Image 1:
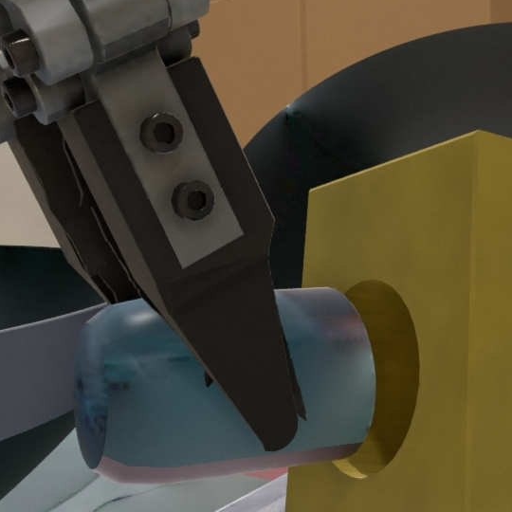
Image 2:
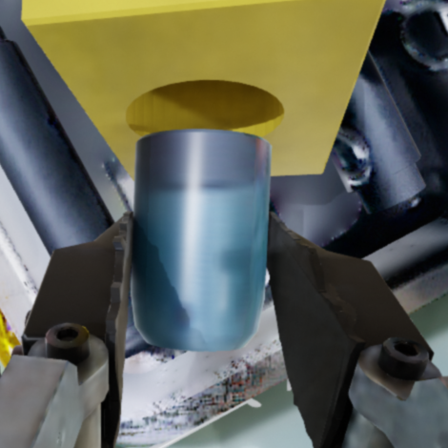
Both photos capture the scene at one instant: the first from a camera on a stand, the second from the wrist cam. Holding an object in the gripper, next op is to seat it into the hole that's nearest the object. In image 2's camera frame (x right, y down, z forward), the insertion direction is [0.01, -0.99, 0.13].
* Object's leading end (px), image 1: [334, 371]
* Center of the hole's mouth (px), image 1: [361, 375]
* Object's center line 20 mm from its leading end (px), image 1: [231, 381]
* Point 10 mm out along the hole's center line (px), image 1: [314, 370]
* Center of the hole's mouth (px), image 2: [203, 119]
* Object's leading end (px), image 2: [203, 143]
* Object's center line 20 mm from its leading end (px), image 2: [199, 234]
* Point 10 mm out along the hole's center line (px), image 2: [203, 162]
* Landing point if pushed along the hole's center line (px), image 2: [203, 118]
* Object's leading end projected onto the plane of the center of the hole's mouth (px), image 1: [361, 374]
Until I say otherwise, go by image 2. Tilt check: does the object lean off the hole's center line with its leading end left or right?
Right
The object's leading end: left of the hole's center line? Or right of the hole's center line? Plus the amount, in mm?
0 mm
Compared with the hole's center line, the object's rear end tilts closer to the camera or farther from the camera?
Farther
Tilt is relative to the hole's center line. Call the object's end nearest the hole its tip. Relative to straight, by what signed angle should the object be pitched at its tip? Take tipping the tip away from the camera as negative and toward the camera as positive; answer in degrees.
-11°
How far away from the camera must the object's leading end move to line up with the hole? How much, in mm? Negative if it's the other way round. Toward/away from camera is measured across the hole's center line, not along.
0
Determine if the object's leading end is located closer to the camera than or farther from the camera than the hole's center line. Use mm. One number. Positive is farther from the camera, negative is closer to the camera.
0
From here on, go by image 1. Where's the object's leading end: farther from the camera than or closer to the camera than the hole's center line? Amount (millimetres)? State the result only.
0 mm
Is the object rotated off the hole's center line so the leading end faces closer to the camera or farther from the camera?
Closer
